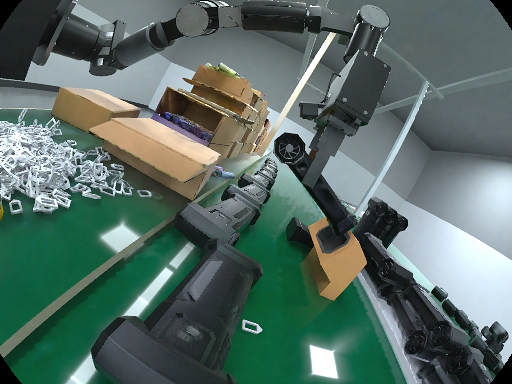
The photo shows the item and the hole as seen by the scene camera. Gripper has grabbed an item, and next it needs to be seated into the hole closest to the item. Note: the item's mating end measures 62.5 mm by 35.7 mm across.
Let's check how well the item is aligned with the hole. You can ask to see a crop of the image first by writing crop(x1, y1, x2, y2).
crop(220, 80, 430, 290)
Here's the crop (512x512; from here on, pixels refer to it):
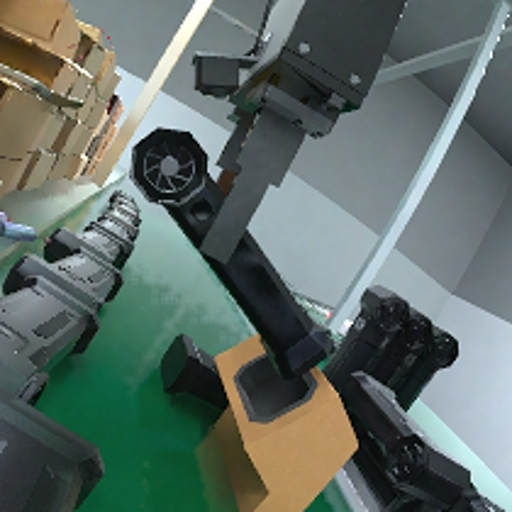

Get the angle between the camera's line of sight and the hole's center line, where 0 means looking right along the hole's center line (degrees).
59 degrees

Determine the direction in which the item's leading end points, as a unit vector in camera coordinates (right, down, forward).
[0.62, 0.78, 0.09]

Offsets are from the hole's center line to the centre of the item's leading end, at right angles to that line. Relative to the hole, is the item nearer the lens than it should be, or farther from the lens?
Farther

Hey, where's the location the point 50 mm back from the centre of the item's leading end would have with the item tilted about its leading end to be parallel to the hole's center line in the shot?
[265, 280]

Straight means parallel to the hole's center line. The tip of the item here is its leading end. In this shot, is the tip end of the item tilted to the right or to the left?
It's tilted to the right.

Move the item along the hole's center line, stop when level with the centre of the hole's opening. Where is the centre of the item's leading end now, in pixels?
[302, 356]

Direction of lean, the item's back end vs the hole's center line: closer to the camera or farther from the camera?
farther

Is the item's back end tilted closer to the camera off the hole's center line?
no

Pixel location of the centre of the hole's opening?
[272, 381]

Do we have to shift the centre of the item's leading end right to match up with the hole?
no

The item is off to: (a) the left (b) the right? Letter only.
b

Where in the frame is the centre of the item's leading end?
[298, 348]
